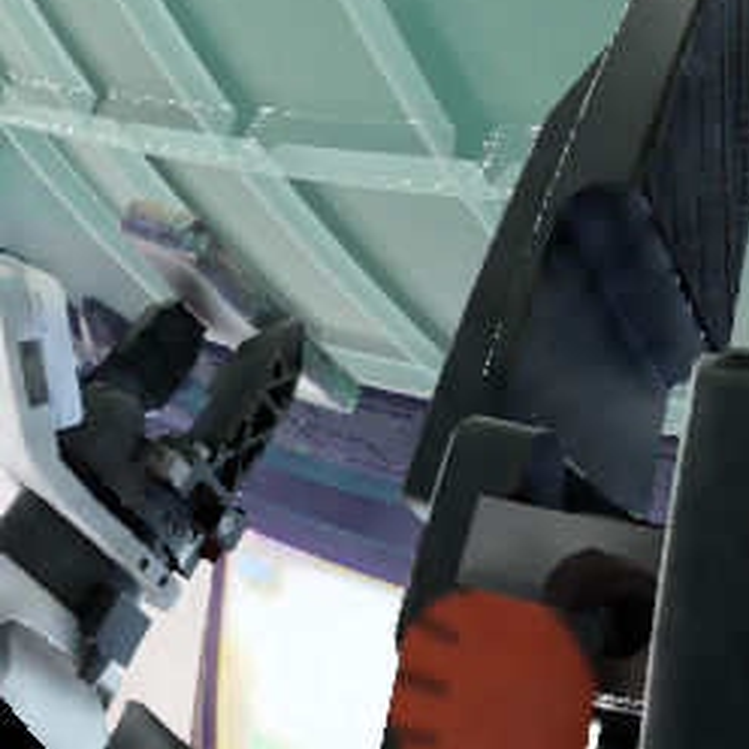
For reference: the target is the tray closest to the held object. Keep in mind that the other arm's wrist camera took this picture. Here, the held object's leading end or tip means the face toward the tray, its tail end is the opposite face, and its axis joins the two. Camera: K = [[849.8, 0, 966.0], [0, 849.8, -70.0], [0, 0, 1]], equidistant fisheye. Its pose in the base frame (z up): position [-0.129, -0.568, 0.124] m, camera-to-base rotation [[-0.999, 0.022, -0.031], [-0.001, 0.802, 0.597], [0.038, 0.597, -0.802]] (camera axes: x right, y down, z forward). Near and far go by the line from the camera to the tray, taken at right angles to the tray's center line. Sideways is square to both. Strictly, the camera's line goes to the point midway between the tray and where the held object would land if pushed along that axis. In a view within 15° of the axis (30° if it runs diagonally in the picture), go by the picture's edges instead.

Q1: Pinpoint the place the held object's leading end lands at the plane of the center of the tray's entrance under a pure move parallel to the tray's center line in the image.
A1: (258, 284)

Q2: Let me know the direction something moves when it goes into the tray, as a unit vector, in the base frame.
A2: [0.00, 0.00, -1.00]

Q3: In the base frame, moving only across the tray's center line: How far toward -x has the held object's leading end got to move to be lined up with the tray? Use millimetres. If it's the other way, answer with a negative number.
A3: 11.4

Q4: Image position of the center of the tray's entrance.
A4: (277, 289)

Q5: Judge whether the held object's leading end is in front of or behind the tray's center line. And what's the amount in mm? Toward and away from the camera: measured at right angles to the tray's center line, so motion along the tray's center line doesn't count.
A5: Hard to tell from this view: probably between 5.0 mm behind and 22.0 mm behind. A closer look or another angle would help.

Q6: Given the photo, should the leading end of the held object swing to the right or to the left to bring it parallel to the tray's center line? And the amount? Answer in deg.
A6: left, 1°

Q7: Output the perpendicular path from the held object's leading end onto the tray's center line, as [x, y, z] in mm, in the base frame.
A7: [-11.4, -0.3, 0.0]

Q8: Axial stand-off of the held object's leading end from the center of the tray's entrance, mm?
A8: 7.0 mm

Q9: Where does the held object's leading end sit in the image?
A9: (251, 300)

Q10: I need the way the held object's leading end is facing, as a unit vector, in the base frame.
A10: [-0.01, 0.02, -1.00]

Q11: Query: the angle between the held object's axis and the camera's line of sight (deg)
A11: 74°

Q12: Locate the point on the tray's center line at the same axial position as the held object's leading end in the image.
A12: (271, 305)

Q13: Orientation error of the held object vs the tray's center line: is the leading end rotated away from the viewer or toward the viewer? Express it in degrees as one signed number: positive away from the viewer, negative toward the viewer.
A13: 0
